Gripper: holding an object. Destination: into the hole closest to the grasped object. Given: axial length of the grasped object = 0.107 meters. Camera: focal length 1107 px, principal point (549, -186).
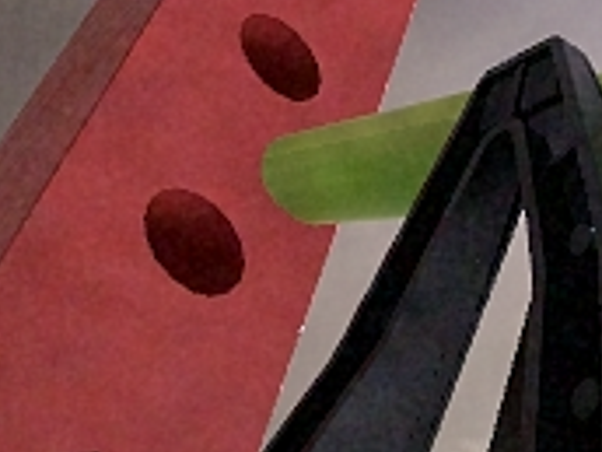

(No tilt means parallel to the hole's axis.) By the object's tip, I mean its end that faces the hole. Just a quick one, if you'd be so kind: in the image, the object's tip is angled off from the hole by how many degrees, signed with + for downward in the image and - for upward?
-11°

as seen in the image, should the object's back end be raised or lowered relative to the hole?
it should be raised.

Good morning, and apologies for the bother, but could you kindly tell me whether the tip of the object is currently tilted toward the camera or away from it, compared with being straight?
Away

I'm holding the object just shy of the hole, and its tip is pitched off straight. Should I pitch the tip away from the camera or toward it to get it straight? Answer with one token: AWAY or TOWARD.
TOWARD

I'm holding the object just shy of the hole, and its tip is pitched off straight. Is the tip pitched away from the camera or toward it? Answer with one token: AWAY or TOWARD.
AWAY
